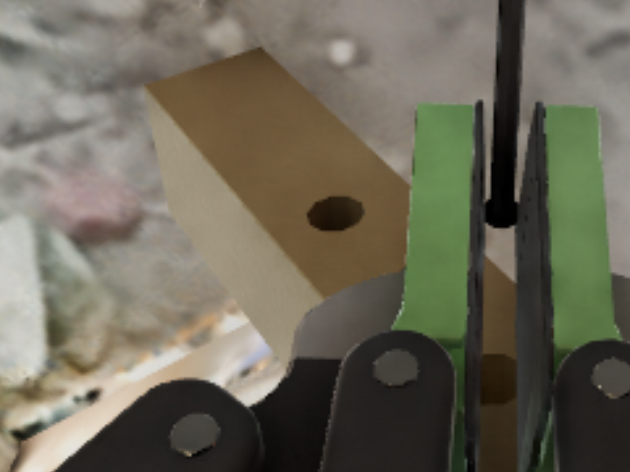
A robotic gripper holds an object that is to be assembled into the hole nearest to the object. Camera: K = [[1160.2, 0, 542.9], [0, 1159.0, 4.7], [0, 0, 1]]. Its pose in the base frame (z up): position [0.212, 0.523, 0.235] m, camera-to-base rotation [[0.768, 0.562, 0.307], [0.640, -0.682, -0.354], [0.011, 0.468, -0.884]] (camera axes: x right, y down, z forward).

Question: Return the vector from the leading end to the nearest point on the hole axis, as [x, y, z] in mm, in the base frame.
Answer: [-1.8, -1.5, 0.2]
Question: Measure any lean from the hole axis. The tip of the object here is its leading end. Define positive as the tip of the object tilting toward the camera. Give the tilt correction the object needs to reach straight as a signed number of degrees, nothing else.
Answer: 8
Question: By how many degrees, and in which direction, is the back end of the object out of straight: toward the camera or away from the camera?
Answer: 8°, toward the camera
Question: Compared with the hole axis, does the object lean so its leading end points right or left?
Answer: Left
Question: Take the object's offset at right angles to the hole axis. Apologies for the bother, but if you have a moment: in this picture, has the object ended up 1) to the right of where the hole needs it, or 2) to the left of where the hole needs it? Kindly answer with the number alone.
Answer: 1
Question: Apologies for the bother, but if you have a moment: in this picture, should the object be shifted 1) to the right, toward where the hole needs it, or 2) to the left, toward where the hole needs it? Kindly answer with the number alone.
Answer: 2
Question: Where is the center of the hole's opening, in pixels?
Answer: [492, 378]
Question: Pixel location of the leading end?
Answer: [501, 215]
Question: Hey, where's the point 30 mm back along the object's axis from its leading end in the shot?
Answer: [509, 46]
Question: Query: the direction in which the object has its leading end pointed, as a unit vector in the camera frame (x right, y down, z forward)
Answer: [-0.06, 0.81, 0.58]
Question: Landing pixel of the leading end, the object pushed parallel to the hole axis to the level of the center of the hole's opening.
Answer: [507, 377]
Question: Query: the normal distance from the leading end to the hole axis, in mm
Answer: 2 mm
